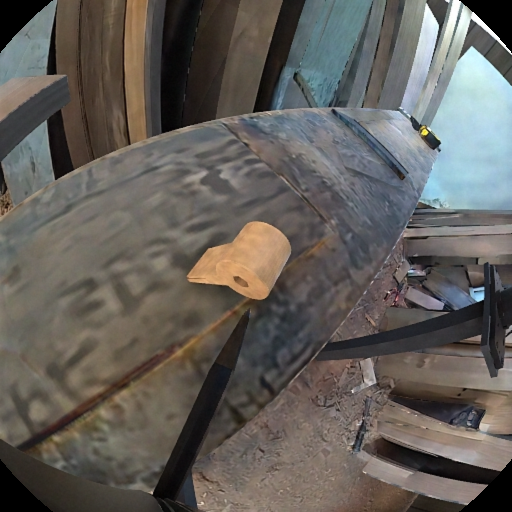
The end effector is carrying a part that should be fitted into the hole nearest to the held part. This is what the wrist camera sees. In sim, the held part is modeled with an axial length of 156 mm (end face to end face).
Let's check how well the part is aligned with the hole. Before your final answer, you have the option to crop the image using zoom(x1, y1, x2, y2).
zoom(190, 250, 330, 390)
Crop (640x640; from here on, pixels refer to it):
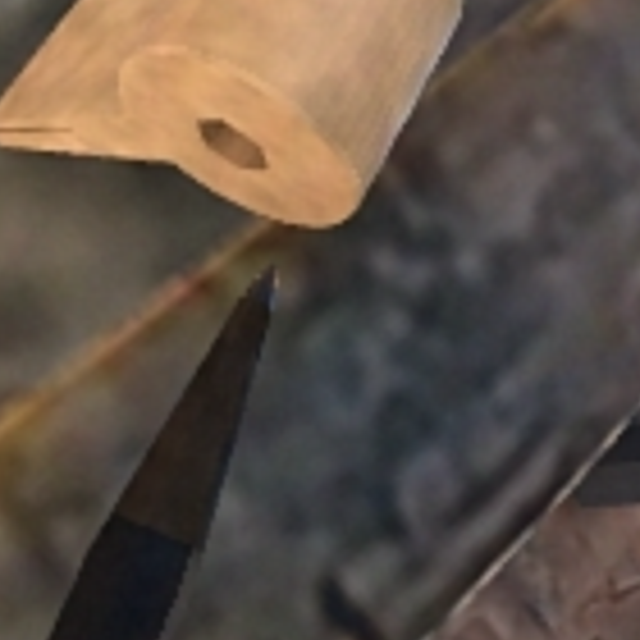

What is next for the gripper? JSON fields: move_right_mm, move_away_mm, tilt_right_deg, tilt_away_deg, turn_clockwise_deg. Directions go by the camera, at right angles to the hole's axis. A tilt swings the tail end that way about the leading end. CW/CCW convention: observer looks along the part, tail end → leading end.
{"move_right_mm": -6.9, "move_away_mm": 0.5, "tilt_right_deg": -7, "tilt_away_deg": -3, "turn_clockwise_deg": 0}

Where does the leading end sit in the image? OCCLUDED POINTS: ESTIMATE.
(272, 266)

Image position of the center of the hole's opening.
(232, 145)

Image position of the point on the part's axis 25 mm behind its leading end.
(128, 598)

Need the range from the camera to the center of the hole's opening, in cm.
7.5 cm

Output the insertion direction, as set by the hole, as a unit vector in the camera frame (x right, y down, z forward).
[0.46, -0.72, 0.52]

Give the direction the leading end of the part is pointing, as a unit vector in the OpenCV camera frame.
[0.36, -0.80, 0.48]

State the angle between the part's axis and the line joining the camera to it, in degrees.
74°

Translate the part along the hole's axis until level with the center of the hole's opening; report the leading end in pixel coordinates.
(315, 192)

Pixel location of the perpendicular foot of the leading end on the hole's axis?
(187, 216)

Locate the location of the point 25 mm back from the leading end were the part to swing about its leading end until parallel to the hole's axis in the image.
(85, 577)

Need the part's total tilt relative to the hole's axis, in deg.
8°
